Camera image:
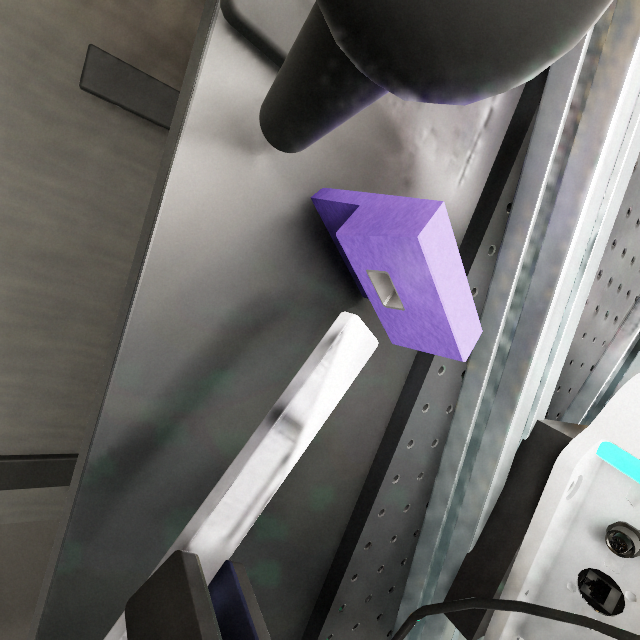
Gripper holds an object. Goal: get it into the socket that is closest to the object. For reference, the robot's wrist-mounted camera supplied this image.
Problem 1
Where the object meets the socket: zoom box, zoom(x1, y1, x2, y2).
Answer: zoom(230, 210, 480, 460)
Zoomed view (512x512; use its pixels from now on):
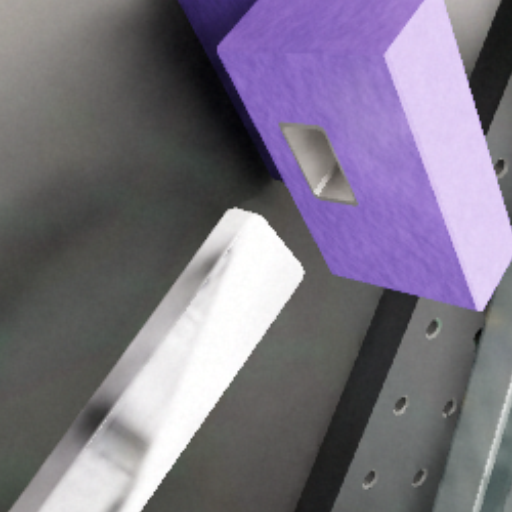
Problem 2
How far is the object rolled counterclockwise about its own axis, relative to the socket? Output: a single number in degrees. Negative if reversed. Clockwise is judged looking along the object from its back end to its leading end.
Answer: +8
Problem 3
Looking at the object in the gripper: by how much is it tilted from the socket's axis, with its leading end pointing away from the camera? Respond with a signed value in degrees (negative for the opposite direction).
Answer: -12
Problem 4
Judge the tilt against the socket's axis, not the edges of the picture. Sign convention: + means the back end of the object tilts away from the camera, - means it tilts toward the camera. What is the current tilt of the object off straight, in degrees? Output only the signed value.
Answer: +12
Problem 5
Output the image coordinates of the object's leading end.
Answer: [271, 234]
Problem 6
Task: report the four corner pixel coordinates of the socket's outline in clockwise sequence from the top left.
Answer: [281, 126], [322, 130], [355, 202], [315, 195]
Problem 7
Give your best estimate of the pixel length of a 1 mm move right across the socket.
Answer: 5.7
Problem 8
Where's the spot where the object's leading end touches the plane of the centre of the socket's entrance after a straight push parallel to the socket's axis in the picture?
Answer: [320, 166]
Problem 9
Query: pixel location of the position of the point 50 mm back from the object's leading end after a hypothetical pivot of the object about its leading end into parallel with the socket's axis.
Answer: [85, 488]
